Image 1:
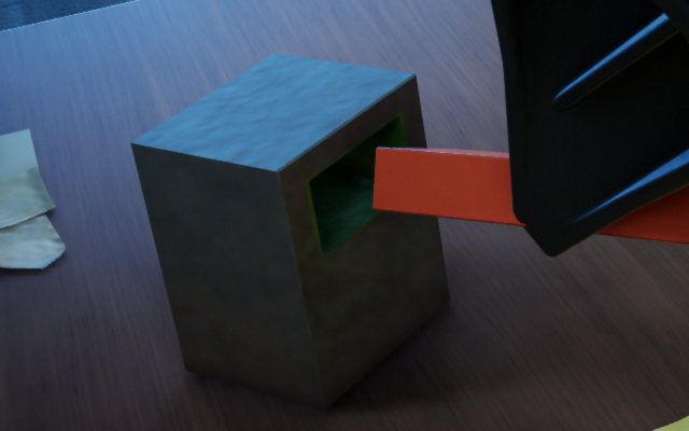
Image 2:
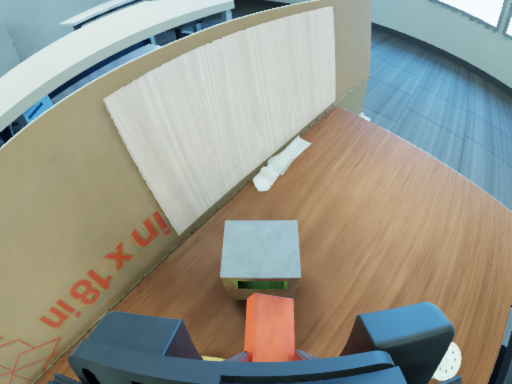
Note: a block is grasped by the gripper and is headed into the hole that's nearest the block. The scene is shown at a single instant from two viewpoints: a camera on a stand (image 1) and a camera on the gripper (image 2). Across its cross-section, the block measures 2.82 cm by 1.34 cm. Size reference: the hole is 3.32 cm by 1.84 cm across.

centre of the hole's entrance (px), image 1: [361, 184]
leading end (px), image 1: [413, 178]
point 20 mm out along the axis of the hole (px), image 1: [436, 199]
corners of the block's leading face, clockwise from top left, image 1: [374, 147], [453, 148], [449, 208], [371, 210]
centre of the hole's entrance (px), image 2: [260, 285]
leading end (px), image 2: [270, 298]
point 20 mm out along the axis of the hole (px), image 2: [260, 313]
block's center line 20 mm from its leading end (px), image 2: [269, 327]
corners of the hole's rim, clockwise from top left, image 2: [234, 280], [286, 281], [284, 288], [237, 288]
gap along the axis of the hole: 9.5 mm
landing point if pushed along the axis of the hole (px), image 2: [270, 285]
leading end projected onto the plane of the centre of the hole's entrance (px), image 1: [378, 172]

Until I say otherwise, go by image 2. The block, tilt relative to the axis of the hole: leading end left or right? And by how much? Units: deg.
right, 1°

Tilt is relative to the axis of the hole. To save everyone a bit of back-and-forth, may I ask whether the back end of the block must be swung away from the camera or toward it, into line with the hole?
Away

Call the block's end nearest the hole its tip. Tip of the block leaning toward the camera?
No

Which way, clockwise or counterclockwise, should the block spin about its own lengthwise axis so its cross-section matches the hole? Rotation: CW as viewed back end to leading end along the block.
counterclockwise

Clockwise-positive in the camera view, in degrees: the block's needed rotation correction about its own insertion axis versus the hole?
-26°

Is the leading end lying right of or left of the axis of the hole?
right

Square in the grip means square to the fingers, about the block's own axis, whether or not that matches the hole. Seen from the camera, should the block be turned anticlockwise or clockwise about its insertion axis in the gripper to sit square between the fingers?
Anticlockwise
